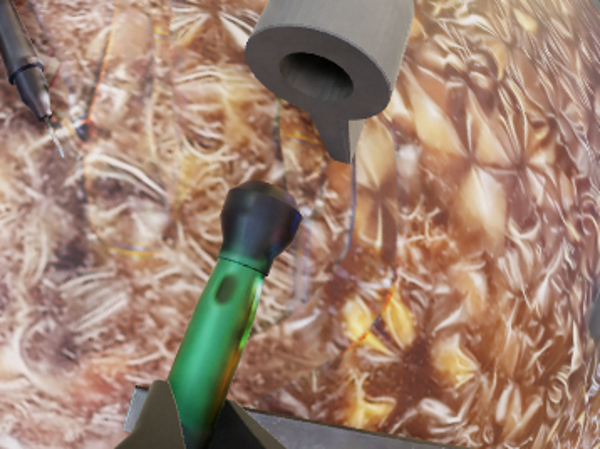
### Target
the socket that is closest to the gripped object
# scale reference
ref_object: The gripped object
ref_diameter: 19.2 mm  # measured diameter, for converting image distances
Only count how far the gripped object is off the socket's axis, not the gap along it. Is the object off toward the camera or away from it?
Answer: toward
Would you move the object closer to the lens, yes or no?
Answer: No
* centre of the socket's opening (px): (315, 77)
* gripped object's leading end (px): (269, 192)
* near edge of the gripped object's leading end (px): (273, 183)
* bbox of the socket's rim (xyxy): [279, 52, 353, 100]
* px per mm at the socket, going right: 3.6
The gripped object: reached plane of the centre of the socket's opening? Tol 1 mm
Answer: no
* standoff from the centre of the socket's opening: 39.5 mm
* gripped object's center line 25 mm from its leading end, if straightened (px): (231, 286)
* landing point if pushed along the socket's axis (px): (320, 69)
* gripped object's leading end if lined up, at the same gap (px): (267, 196)
